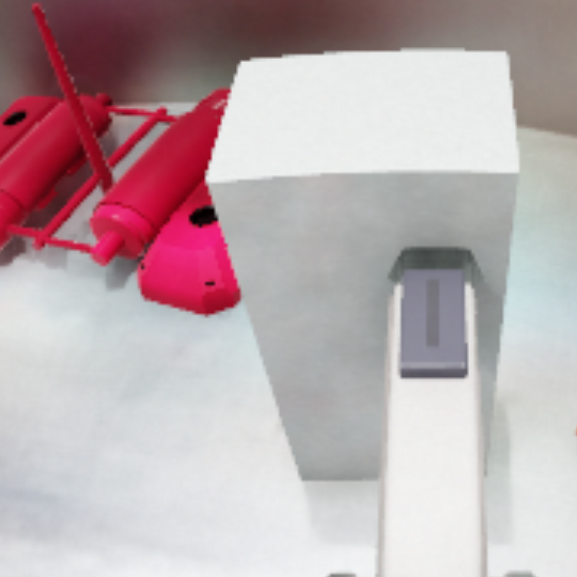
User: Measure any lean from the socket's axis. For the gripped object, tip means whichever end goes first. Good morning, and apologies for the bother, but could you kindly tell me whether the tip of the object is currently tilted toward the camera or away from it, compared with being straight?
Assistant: Away
